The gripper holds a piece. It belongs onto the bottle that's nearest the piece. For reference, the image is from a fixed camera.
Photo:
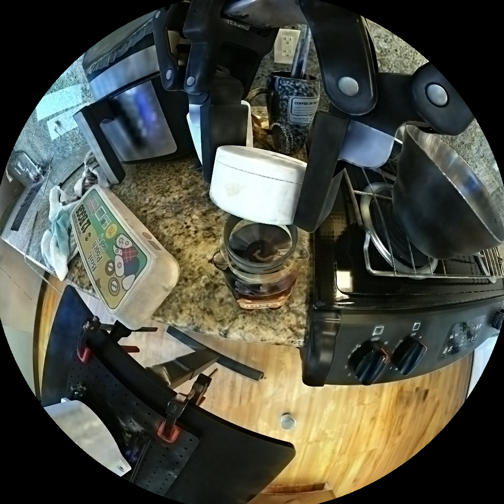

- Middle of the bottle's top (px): x=260, y=229
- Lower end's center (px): x=259, y=199
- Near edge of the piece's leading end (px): x=267, y=224
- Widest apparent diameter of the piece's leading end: 99 px
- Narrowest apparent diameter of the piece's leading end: 37 px
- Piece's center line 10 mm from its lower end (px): x=264, y=176
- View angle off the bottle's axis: 31°
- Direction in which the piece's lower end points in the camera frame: [-0.20, 0.77, 0.61]
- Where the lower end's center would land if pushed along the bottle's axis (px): x=259, y=214
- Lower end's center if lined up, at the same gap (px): x=260, y=215

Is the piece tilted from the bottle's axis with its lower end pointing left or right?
Left

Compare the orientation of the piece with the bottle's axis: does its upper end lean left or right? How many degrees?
Right, 14°

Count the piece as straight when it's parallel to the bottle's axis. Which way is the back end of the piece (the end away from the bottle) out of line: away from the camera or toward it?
Away from the camera

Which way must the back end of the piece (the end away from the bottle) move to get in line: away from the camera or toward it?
Toward it

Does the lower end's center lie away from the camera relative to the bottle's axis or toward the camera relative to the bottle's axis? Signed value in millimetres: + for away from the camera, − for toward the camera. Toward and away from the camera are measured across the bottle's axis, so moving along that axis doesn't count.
8.0

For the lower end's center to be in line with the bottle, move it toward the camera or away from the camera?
Toward
